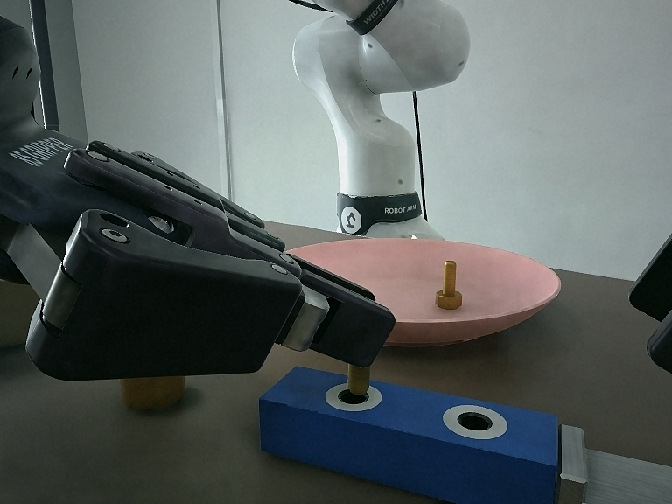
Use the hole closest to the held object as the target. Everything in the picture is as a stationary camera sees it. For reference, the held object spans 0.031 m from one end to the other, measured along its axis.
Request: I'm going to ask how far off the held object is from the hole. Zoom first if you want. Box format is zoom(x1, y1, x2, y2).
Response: zoom(310, 350, 410, 450)
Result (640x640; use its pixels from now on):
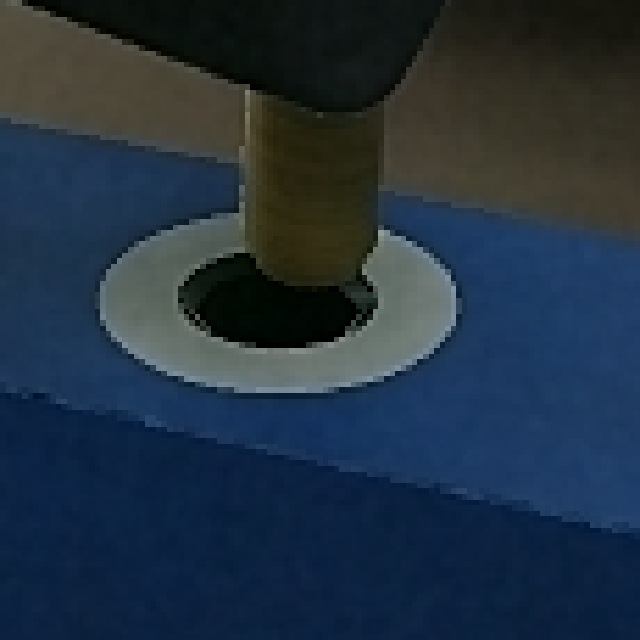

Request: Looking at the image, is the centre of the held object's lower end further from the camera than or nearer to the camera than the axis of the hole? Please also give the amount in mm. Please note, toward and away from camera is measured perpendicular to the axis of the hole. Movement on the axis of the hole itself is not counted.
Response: 0.4 mm further

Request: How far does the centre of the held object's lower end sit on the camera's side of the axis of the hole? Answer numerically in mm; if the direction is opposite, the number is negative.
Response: -0.4

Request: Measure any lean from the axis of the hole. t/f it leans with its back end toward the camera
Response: true

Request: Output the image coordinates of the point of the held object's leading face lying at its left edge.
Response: (244, 259)

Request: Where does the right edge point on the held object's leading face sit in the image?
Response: (372, 265)

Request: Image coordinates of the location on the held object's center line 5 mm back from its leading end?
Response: (311, 185)

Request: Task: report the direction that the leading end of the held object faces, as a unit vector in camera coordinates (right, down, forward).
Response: [-0.03, 0.96, 0.29]

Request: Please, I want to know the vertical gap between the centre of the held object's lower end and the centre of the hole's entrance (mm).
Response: 2.0

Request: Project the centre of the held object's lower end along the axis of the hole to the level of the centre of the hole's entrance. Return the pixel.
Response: (308, 294)

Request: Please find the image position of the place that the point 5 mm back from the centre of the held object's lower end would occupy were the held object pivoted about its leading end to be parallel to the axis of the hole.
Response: (308, 182)
